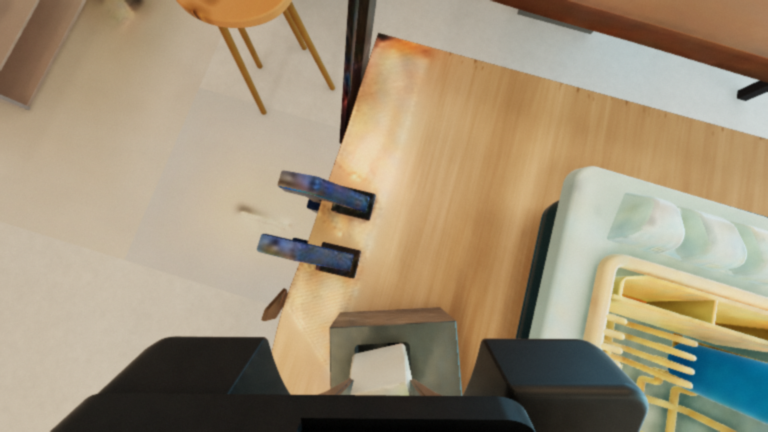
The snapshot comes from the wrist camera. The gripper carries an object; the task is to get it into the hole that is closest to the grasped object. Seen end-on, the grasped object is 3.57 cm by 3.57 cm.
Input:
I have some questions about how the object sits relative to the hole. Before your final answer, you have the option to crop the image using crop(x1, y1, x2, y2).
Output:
crop(330, 320, 440, 430)
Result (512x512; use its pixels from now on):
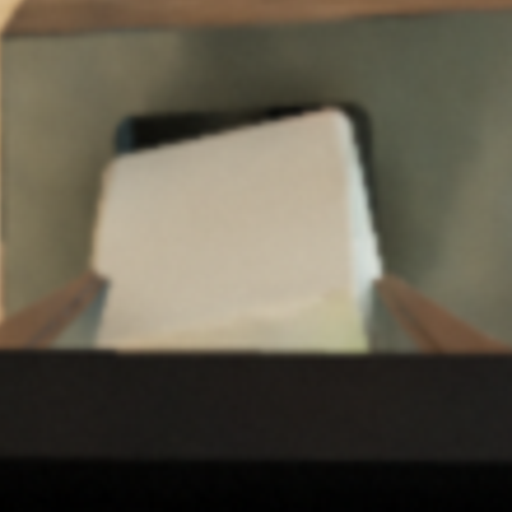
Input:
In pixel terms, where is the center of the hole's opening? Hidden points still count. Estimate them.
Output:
(247, 247)
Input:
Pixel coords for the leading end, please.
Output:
(249, 265)
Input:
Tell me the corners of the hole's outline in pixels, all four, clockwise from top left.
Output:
(113, 116), (370, 102), (386, 381), (121, 397)
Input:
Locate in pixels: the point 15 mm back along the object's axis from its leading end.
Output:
(250, 308)
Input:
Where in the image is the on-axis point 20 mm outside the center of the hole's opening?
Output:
(250, 313)
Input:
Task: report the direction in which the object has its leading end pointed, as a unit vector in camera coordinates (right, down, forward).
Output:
[0.00, 0.21, 0.98]
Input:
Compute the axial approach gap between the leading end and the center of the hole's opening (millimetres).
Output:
4.3
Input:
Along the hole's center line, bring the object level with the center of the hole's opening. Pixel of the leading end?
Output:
(249, 252)
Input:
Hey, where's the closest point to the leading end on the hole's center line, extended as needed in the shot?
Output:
(248, 260)
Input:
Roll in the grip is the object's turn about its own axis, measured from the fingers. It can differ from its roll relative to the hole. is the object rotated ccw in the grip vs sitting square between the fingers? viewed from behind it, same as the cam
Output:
yes
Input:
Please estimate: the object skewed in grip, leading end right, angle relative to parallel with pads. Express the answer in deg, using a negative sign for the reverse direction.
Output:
-1
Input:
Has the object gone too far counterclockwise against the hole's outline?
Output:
Yes
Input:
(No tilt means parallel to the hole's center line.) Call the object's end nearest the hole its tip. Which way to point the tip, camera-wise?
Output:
Toward the camera.
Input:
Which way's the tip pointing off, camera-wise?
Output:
Away from the camera.
